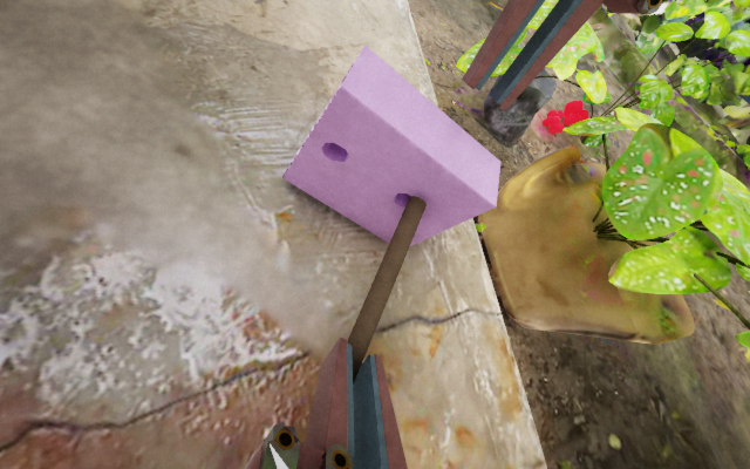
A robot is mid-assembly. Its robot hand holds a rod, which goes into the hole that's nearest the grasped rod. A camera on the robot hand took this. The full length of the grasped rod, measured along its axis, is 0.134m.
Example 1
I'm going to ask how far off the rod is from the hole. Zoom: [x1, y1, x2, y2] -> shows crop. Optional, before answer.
[360, 150, 480, 270]
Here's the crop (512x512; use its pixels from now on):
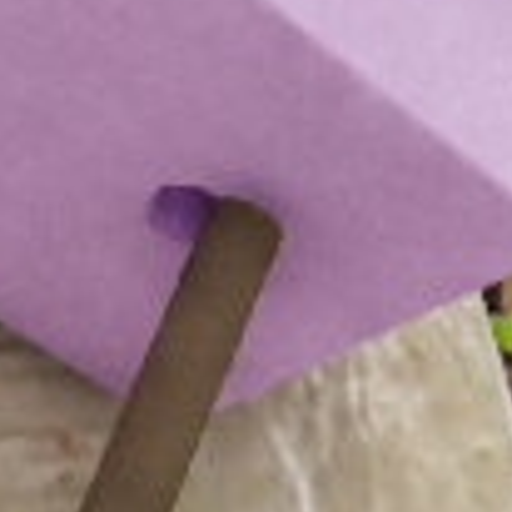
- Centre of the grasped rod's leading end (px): (246, 219)
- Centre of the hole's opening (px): (196, 219)
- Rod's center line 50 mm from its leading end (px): (128, 502)
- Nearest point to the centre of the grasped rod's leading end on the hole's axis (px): (194, 225)
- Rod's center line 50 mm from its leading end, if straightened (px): (171, 498)
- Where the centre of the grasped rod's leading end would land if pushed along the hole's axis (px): (248, 212)
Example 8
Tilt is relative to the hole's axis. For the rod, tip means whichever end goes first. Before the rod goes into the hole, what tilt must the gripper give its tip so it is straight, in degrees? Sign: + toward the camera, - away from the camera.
-8°
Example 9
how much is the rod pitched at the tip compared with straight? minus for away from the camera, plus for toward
+8°
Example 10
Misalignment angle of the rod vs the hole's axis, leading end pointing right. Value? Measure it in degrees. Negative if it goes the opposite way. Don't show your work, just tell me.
6
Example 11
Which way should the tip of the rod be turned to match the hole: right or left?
Left
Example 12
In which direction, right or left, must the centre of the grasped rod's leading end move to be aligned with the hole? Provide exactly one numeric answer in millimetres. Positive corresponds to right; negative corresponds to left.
-8
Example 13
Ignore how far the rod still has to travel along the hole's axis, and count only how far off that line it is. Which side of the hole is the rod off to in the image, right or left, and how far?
Right, 8 mm
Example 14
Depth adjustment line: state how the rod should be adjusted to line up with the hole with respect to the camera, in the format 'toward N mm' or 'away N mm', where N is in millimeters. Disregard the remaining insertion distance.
away 5 mm
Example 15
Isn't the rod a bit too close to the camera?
Yes
